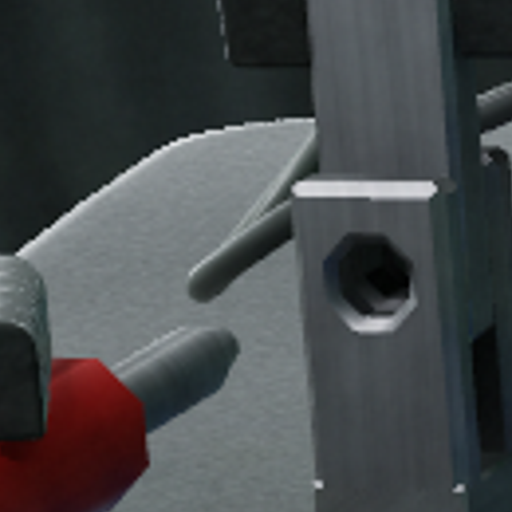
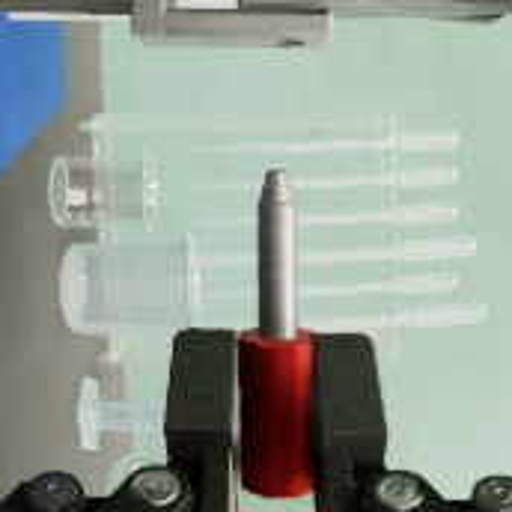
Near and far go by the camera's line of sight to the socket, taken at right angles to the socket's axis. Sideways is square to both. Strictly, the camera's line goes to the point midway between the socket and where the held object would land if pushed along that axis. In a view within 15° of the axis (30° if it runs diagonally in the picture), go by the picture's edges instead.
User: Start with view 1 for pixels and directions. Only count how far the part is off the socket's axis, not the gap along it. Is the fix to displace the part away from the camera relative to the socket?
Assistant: No

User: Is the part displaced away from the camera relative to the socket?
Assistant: Yes

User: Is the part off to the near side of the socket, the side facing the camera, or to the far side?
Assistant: far
